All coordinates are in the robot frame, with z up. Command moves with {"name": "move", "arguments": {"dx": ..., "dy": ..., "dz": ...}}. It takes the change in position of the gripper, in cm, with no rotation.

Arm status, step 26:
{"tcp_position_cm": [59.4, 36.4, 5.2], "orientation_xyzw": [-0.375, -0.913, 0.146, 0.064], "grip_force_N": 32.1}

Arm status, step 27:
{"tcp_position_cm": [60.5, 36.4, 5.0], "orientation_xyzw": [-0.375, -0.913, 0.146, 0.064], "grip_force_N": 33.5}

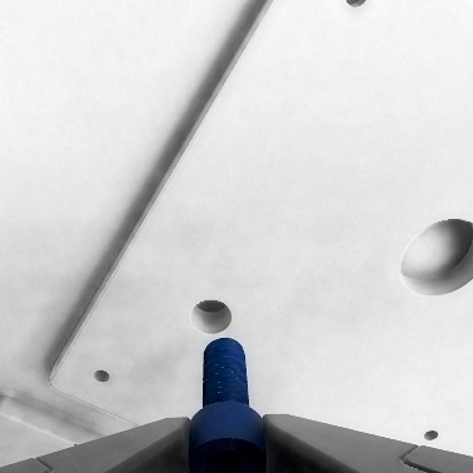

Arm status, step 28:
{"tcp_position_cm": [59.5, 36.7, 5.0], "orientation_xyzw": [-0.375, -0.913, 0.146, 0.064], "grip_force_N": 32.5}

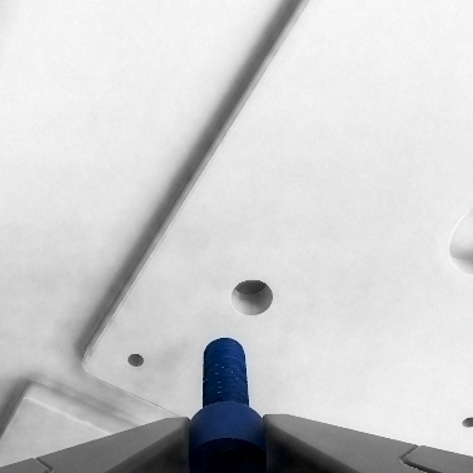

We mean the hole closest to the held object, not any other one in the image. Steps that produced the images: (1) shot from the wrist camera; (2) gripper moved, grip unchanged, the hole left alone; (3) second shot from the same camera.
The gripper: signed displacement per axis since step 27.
[-1.0, 0.3, 0.0]
